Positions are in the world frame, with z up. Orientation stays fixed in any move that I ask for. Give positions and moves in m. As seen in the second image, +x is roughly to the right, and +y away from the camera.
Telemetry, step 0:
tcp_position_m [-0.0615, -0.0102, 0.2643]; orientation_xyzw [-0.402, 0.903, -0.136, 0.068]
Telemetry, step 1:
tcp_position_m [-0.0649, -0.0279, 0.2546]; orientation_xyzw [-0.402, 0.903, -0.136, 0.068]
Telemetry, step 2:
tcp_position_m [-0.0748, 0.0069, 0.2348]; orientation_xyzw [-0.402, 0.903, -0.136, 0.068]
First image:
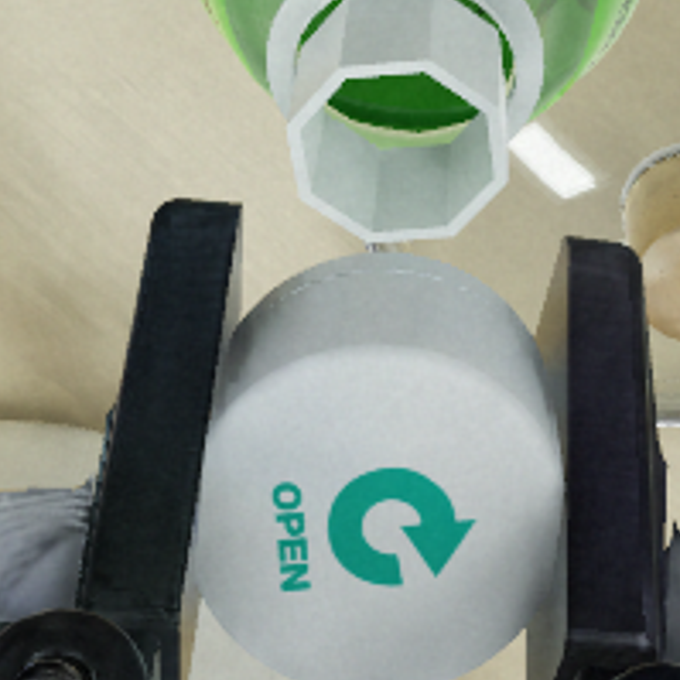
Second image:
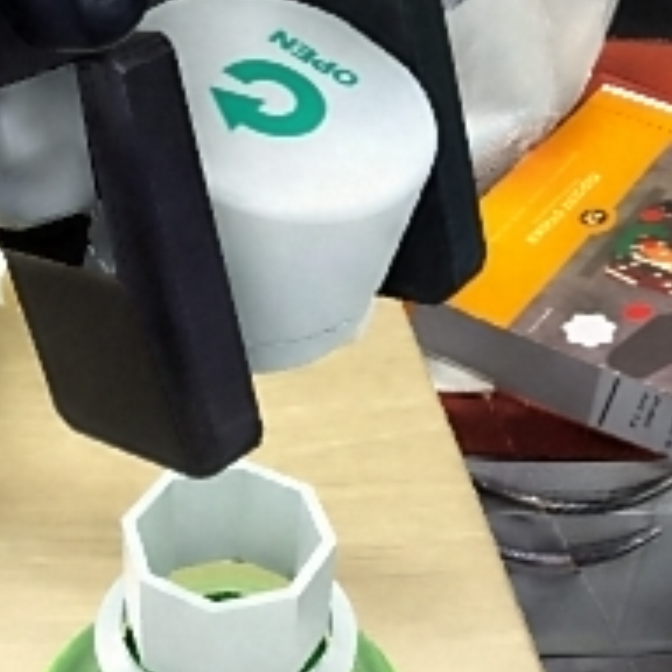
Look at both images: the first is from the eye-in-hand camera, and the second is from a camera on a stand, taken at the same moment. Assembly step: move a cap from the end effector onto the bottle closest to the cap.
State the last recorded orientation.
[-0.402, 0.903, -0.136, 0.068]

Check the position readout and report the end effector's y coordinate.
0.0069 m

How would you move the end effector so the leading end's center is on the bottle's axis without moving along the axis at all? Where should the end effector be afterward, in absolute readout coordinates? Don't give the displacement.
[-0.0739, 0.0068, 0.2348]
